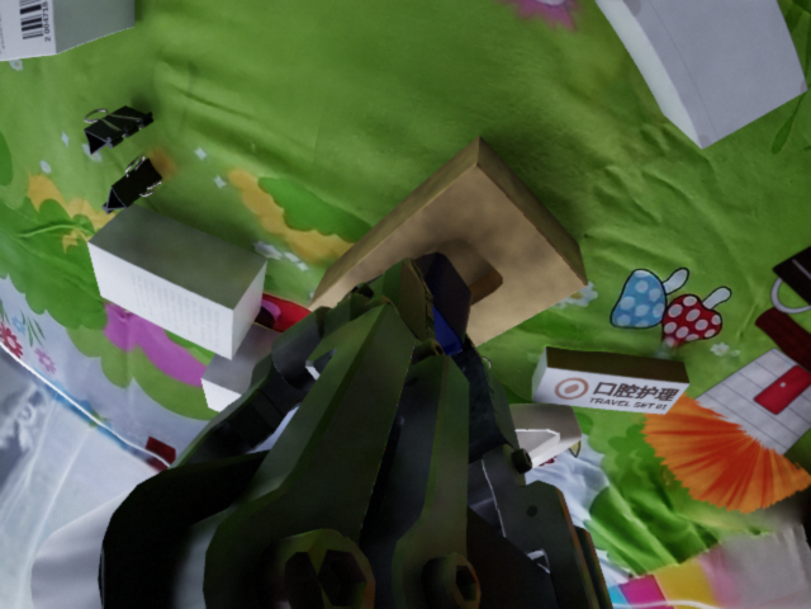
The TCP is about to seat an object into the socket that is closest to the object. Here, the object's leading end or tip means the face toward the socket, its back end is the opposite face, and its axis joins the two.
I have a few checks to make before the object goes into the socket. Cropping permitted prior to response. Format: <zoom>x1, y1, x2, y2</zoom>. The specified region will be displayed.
<zoom>280, 150, 580, 450</zoom>
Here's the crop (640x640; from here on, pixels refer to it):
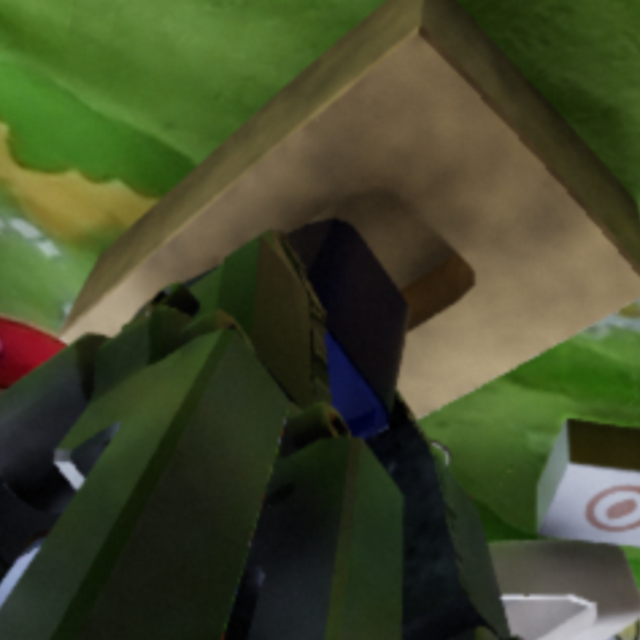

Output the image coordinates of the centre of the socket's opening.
(322, 305)

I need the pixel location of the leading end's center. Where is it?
(268, 310)

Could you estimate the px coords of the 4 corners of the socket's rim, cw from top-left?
(172, 326), (374, 173), (488, 283), (280, 408)

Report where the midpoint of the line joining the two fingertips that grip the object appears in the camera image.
(309, 302)

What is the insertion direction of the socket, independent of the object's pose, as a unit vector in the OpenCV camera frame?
[0.19, -0.68, 0.71]

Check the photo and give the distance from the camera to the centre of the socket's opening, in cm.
14.7 cm

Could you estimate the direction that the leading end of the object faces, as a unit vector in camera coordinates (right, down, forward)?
[0.29, -0.62, 0.73]

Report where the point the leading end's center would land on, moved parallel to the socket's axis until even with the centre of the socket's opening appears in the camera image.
(272, 297)

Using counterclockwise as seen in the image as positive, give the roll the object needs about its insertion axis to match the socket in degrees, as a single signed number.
10

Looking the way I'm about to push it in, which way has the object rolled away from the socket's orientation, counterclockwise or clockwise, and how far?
Clockwise, 10°.

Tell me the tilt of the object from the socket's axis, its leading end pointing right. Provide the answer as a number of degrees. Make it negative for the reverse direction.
+7

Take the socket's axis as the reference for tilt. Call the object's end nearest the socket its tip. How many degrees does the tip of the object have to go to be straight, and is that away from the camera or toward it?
2°, toward the camera

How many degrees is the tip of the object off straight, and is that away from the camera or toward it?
2°, away from the camera

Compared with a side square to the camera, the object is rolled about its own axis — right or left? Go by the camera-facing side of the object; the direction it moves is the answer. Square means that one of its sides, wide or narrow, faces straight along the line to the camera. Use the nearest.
right
